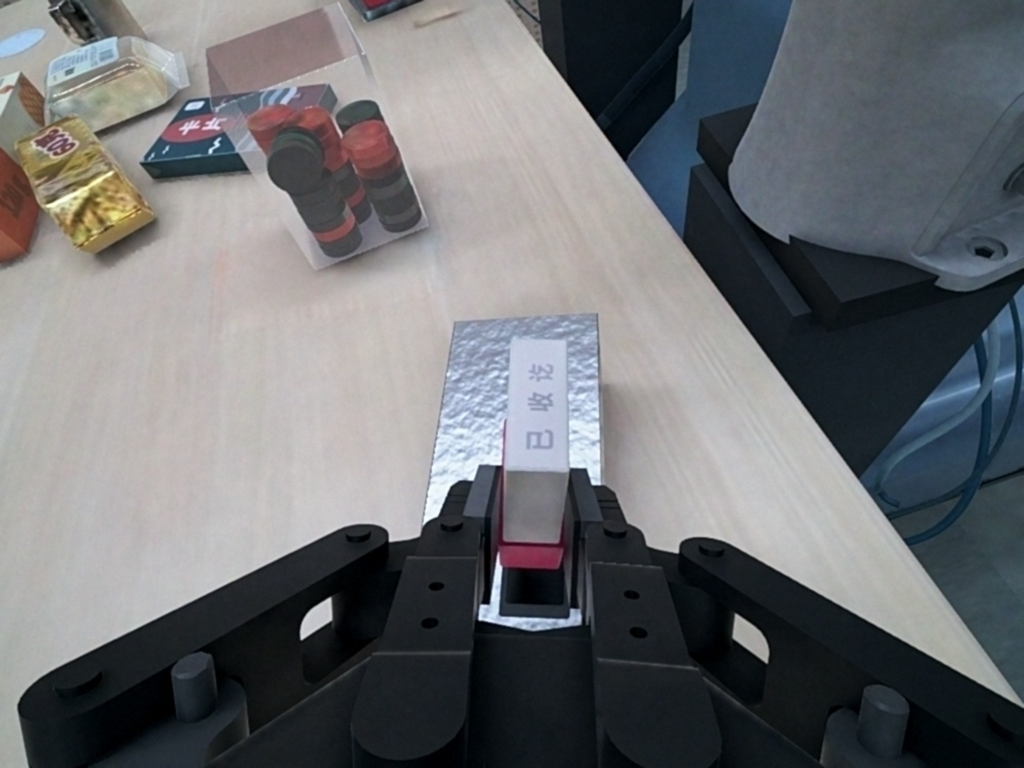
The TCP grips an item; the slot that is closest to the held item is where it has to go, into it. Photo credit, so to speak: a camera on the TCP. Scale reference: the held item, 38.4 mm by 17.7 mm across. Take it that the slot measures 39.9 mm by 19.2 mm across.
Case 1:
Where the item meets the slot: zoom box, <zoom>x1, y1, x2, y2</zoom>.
<zoom>340, 280, 700, 640</zoom>
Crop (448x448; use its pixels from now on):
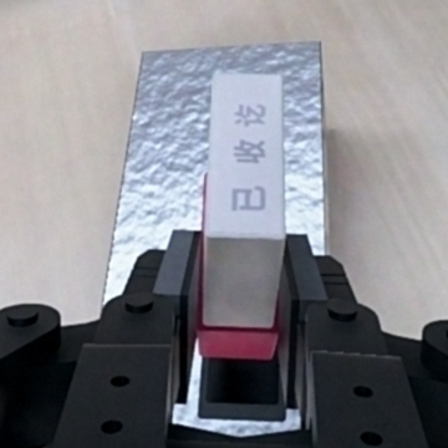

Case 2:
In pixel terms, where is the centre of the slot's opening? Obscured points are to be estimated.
(245, 327)

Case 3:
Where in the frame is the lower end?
(237, 280)

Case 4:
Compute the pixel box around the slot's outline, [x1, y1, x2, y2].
[205, 259, 280, 405]

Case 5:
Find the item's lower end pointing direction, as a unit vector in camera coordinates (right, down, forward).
[0.00, 0.54, 0.84]

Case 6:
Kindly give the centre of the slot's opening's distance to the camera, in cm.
19.6 cm

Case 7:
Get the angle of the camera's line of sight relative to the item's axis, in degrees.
20 degrees

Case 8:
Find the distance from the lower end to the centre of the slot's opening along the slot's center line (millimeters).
22 mm

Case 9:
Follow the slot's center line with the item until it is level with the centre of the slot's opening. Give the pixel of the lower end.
(248, 309)

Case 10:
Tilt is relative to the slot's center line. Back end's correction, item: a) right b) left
b

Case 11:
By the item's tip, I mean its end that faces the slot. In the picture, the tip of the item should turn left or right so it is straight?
right

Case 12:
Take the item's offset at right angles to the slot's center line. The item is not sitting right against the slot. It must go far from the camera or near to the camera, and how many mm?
Near to the camera, by 4 mm.

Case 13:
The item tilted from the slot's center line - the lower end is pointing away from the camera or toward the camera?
Away

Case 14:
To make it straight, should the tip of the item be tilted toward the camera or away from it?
The tip should be tilted 5° toward the camera.

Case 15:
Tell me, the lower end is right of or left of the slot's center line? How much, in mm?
Right, 3 mm

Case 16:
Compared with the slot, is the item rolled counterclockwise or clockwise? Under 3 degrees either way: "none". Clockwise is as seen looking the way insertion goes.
none

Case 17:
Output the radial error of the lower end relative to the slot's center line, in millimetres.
5 mm
